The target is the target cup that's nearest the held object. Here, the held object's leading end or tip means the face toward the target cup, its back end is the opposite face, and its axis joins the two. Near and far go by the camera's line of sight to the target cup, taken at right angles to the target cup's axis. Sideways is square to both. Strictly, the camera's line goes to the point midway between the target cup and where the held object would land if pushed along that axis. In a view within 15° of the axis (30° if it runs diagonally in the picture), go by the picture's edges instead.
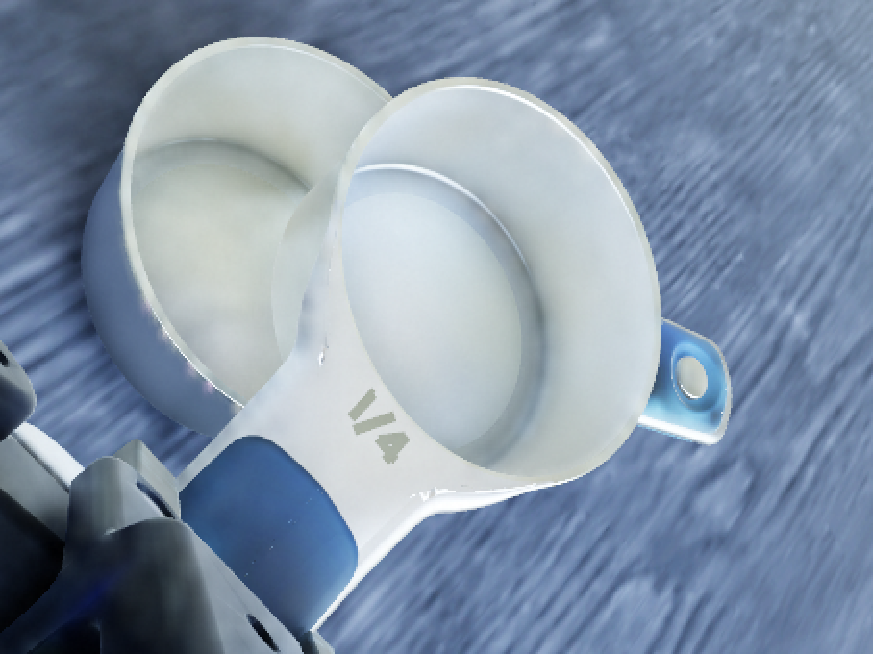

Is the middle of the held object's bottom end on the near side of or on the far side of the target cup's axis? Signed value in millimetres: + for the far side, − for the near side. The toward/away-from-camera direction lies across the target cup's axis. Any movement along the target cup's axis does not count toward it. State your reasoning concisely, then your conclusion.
Leading end at (416, 322), target cup at (317, 233)
Gap along the axis ≈ 2.4 mm
Pushed straight in, it lands at (407, 326)
Its miss has a component of 36.3 px to the far side
Scale that way ≈ 4.71 px/mm
Offset = 36.3 / 4.71 = 7.7 mm
Answer: 7.7
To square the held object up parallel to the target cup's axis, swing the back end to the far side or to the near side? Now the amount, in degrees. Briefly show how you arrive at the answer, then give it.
Leading end at (416, 322)
20 mm back along its center line: (492, 288)
If it were straight, that would be at (498, 285)
The difference has a component of 6.0 px to the near side
At about 4.76 px/mm, that's 6.0 / 4.76 = 1.3 mm
Its back end leans asin(1.3 / 20) = 4° that way, so its leading end points to the far side
Answer: Far side, 4°
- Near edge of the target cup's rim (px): (162, 309)
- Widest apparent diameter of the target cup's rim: 402 px
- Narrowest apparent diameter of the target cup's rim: 308 px
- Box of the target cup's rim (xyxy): [131, 47, 468, 426]
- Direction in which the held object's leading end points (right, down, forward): [-0.51, 0.14, 0.85]
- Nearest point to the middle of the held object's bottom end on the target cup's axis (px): (325, 228)
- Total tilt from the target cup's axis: 4°
